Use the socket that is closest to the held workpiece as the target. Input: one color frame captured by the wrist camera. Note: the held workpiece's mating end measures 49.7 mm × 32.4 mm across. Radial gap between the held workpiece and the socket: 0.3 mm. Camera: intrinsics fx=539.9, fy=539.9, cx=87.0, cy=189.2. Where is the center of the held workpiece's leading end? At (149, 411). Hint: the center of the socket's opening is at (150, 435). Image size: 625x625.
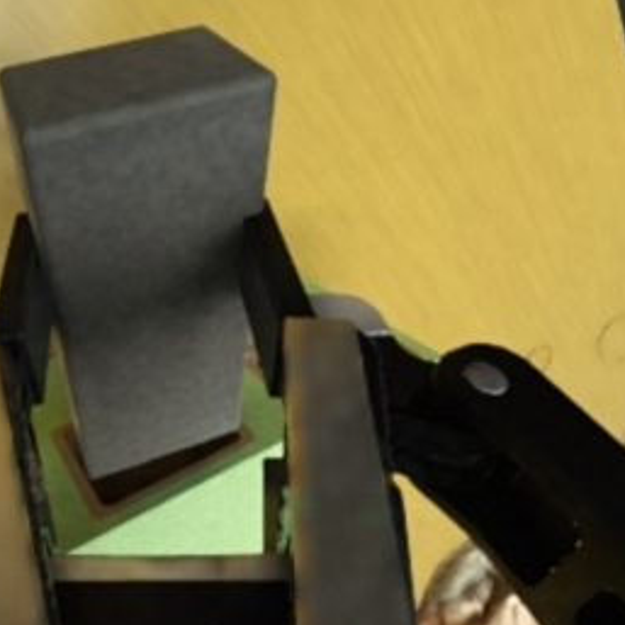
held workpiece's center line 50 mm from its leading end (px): (140, 309)
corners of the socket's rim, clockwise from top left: (61, 432), (185, 378), (244, 438), (103, 509)
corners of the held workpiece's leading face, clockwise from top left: (66, 393), (198, 352), (241, 431), (91, 482)
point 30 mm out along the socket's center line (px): (143, 361)
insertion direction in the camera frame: [0.11, 0.93, 0.36]
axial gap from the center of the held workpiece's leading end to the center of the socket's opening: 0.75 cm
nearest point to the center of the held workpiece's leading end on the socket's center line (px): (148, 417)
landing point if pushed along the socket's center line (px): (151, 429)
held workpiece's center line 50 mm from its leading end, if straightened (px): (138, 279)
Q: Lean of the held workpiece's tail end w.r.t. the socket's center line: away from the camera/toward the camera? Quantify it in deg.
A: toward, 14.8 deg
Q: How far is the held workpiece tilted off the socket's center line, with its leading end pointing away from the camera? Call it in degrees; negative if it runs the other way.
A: 14.8
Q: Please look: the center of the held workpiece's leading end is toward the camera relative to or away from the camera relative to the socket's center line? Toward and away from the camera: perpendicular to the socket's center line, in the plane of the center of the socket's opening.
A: away
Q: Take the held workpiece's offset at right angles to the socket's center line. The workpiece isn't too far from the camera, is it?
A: Yes, it is.
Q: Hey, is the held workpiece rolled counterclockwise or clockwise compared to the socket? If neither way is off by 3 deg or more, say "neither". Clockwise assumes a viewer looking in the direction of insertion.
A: clockwise
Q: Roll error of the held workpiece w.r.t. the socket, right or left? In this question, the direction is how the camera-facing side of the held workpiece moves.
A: left
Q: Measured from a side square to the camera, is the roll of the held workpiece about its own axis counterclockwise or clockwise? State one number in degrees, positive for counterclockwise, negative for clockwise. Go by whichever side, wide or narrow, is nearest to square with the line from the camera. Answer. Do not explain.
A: 16.2
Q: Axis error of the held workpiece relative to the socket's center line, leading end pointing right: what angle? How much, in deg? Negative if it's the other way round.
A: 0.0
